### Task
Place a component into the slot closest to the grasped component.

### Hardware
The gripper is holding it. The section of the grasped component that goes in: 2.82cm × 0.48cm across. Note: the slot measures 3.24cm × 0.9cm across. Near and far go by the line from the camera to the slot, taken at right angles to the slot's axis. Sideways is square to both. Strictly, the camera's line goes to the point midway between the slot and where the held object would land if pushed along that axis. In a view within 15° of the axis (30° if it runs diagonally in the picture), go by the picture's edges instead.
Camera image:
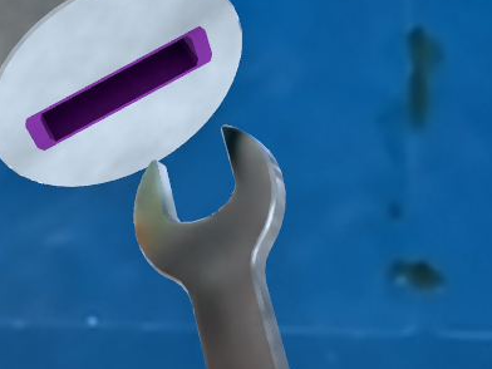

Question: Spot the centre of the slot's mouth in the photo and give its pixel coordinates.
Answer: (120, 89)
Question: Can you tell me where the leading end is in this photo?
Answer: (192, 145)
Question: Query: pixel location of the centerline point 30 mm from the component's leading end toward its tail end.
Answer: (230, 301)
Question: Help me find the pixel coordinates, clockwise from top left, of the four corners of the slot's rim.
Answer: (37, 115), (190, 34), (199, 63), (52, 143)
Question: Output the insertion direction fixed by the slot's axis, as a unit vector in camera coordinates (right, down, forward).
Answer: [-0.39, -0.64, 0.67]
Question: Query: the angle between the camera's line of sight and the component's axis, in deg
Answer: 60 degrees
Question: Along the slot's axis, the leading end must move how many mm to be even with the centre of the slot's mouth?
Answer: 17.7 mm
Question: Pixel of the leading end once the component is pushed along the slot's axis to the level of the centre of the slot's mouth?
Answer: (150, 83)
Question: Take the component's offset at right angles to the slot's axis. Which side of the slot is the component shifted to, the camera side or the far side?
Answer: The far side, 3.3 mm.
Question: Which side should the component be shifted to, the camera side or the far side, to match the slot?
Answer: The camera side, 3.3 mm.
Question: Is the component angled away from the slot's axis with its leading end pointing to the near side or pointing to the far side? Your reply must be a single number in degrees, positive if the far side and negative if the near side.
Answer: -5
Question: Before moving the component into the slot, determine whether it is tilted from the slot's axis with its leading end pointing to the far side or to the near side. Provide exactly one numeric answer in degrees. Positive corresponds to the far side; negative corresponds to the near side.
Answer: -5
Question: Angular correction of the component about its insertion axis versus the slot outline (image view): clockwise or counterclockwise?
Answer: clockwise
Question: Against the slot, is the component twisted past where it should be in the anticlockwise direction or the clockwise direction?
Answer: anticlockwise
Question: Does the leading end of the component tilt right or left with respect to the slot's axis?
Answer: right
